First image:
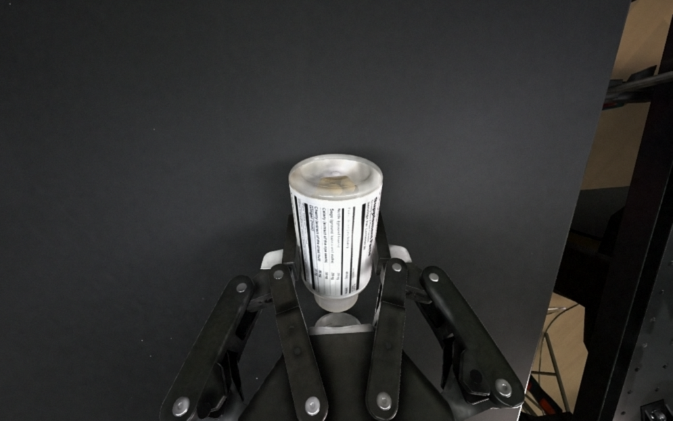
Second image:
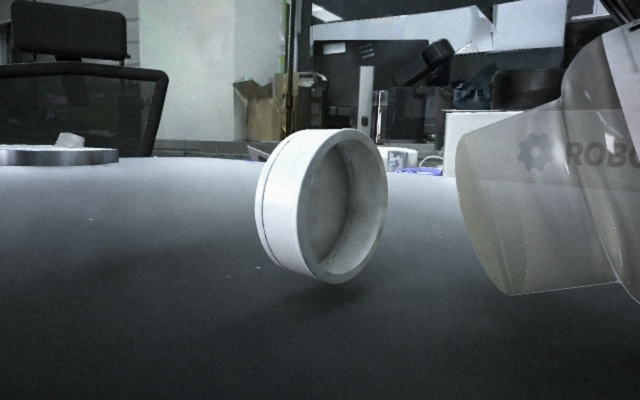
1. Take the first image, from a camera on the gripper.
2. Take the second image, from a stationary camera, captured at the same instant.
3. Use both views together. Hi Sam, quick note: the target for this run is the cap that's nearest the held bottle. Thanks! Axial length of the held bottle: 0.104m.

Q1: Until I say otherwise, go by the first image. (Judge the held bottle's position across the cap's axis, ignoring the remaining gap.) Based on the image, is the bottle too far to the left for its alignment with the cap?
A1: Yes

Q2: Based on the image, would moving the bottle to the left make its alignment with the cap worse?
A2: Yes

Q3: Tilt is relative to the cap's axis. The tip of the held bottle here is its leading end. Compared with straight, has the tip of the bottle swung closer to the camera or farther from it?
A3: farther

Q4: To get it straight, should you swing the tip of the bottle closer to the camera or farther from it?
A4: closer

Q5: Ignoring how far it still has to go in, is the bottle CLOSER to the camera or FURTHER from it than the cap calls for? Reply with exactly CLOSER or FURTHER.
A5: CLOSER

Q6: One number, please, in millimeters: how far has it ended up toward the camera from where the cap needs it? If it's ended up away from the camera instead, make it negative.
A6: +3.2 mm

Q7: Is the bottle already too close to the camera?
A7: Yes
